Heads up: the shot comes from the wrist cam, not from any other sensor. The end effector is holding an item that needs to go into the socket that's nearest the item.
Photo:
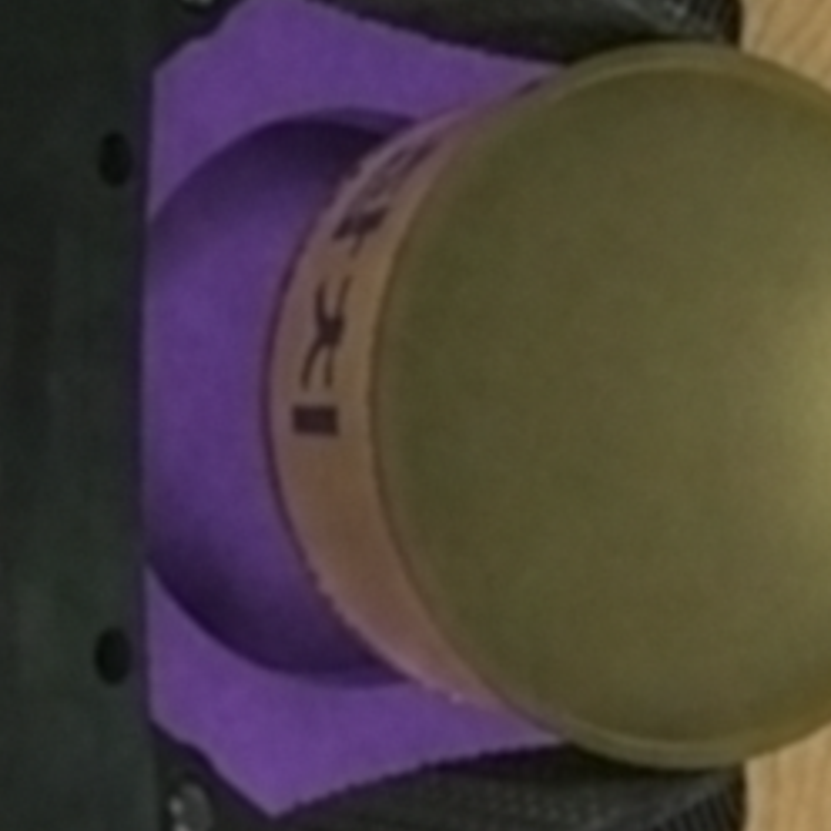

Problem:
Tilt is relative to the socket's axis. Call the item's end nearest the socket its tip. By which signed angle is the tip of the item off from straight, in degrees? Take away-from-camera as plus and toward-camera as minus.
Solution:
+5°
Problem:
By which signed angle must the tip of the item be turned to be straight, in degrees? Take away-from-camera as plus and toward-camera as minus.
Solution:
-5°
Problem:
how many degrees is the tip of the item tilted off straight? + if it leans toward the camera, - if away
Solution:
-5°
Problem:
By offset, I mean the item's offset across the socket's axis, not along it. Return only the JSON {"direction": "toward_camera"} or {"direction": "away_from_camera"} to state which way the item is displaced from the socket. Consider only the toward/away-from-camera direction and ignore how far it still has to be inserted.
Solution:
{"direction": "away_from_camera"}
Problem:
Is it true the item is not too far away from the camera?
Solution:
No
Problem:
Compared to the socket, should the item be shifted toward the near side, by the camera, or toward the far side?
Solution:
Toward the near side, 8.6 mm.
